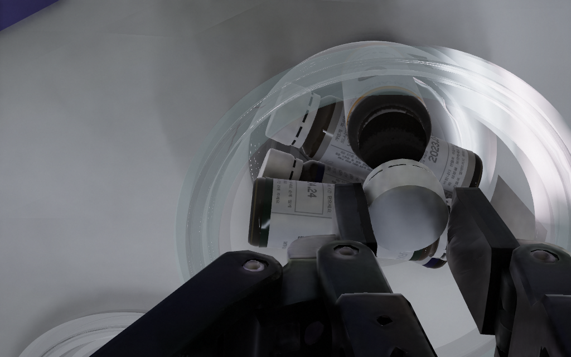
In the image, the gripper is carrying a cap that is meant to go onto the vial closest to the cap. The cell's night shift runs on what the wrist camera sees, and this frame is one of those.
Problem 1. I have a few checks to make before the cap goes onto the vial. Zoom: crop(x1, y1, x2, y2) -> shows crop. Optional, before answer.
crop(320, 70, 550, 300)
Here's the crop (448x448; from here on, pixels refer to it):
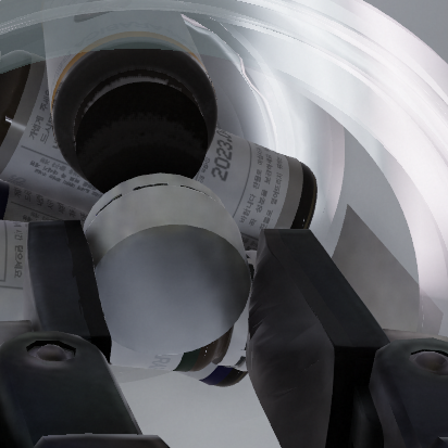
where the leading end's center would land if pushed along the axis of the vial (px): (151, 220)
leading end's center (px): (155, 236)
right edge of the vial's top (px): (207, 127)
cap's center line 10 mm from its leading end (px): (165, 277)
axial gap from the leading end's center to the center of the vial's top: 5.1 mm
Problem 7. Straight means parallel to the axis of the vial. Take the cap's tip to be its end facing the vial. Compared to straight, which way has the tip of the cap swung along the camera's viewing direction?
Toward the camera
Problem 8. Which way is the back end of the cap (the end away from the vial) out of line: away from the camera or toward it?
Away from the camera
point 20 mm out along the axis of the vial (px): (157, 203)
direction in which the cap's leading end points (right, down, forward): [0.02, -0.52, 0.85]
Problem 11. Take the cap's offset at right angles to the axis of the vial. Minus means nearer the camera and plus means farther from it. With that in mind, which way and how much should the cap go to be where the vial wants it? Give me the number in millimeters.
-12.0 mm
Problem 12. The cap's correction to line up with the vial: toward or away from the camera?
Toward
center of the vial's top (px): (141, 143)
